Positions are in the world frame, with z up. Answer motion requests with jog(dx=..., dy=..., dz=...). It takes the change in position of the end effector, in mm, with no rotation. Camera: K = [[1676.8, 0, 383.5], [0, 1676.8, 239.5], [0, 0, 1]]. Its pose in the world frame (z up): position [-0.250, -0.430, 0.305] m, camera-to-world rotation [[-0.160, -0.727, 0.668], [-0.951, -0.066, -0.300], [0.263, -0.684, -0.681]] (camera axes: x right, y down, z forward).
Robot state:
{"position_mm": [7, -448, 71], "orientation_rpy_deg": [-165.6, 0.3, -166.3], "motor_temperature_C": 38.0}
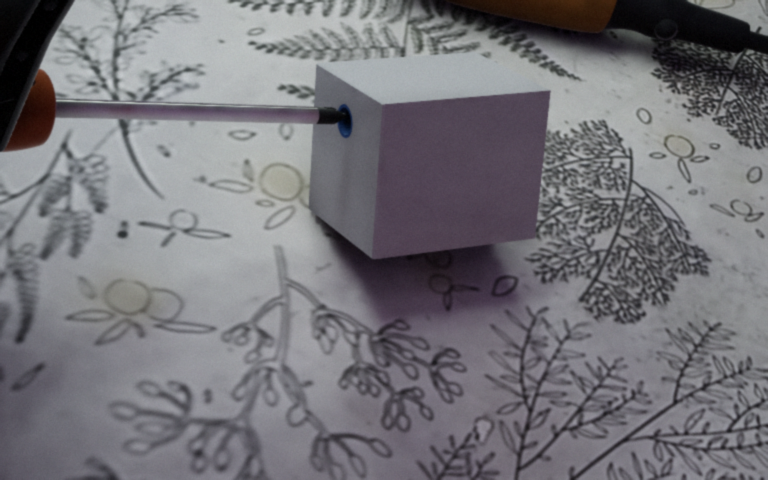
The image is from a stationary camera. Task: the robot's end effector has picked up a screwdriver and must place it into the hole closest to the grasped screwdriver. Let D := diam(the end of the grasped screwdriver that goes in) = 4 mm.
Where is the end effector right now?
[7, -448, 71]
